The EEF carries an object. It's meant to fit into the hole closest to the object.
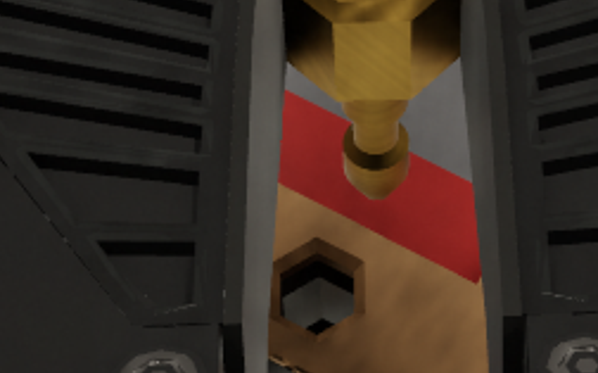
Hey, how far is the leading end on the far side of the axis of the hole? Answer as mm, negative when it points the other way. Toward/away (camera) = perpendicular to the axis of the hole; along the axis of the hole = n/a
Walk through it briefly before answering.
Leading end at [377, 189], hole at [316, 289]
Gap along the axis ≈ 8.2 mm
Pushed straight in, it lands at [378, 225]
Its miss has a component of 58.7 px to the far side
Scale that way ≈ 10.08 px/mm
Offset = 58.7 / 10.08 = 5.8 mm
=> 5.8

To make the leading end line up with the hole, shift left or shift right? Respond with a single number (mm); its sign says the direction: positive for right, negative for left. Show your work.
Leading end at [377, 189], hole at [316, 289]
Gap along the axis ≈ 8.2 mm
Pushed straight in, it lands at [378, 225]
Its miss has a component of 65.1 px right
Scale that way ≈ 10.61 px/mm
Offset = 65.1 / 10.61 = 6.1 mm
=> -6.1

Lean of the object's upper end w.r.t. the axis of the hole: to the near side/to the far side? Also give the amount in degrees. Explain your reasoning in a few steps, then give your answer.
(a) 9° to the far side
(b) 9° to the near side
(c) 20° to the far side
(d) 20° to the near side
If it were straight, the object would be seen about 24° from end-on
It's seen about 33° from end-on
Its upper end leans 33 - 24 = 9° to the far side, so its leading end points to the near side
=> a

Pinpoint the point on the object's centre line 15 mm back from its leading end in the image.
[374, 94]

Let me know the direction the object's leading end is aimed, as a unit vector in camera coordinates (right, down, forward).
[-0.01, 0.71, 0.70]

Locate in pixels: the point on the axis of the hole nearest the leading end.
[313, 254]
